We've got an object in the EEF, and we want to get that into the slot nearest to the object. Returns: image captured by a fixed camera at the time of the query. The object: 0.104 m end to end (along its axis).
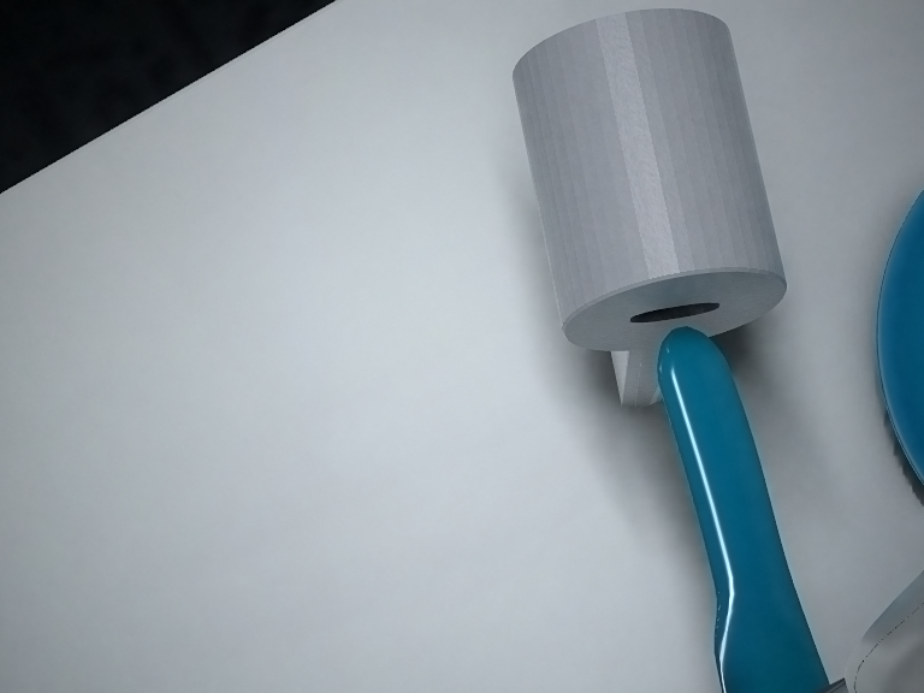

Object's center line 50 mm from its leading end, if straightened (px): [743, 629]
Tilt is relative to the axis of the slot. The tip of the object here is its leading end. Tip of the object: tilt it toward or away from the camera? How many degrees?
Toward, 5°
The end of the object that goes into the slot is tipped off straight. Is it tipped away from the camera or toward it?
away
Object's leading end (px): [680, 329]
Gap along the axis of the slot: 3.0 mm
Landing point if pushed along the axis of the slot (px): [676, 311]
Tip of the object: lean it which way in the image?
Right
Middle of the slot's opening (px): [674, 312]
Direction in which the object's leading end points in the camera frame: [-0.23, -0.89, 0.39]
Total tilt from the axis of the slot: 7°
